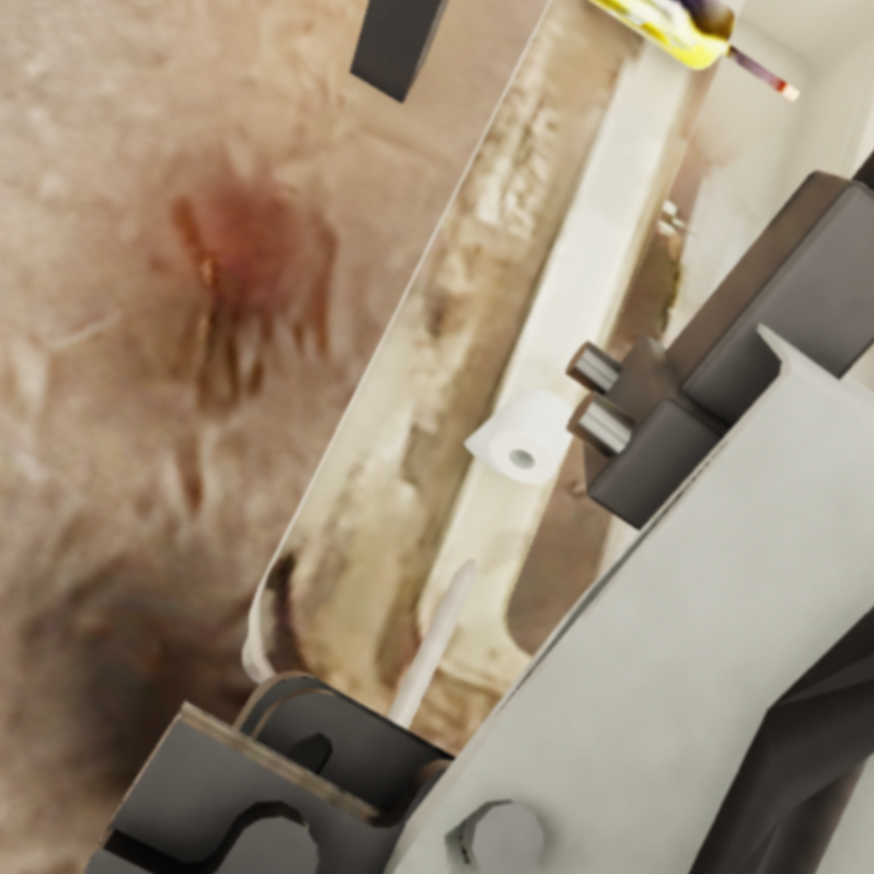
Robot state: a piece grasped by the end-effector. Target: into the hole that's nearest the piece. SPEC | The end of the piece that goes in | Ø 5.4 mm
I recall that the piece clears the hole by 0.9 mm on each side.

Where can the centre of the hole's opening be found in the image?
(521, 459)
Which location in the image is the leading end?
(473, 559)
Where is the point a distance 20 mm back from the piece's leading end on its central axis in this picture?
(441, 627)
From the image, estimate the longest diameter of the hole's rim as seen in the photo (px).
28
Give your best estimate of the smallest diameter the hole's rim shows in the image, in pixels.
17
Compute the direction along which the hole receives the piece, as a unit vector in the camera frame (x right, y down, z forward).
[0.39, -0.74, 0.54]
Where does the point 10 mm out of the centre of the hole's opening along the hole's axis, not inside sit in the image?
(508, 487)
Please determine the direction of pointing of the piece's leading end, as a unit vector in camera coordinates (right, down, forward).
[0.38, -0.76, 0.53]
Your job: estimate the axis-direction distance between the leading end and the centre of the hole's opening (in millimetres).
31
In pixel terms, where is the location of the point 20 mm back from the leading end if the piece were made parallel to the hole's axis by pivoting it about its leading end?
(440, 626)
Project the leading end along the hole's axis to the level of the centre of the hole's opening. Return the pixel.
(518, 467)
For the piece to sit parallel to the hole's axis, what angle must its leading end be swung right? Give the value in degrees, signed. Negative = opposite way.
1
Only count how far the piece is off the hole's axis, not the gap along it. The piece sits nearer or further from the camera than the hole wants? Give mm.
Further, 3 mm.
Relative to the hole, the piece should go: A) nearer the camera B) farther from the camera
A
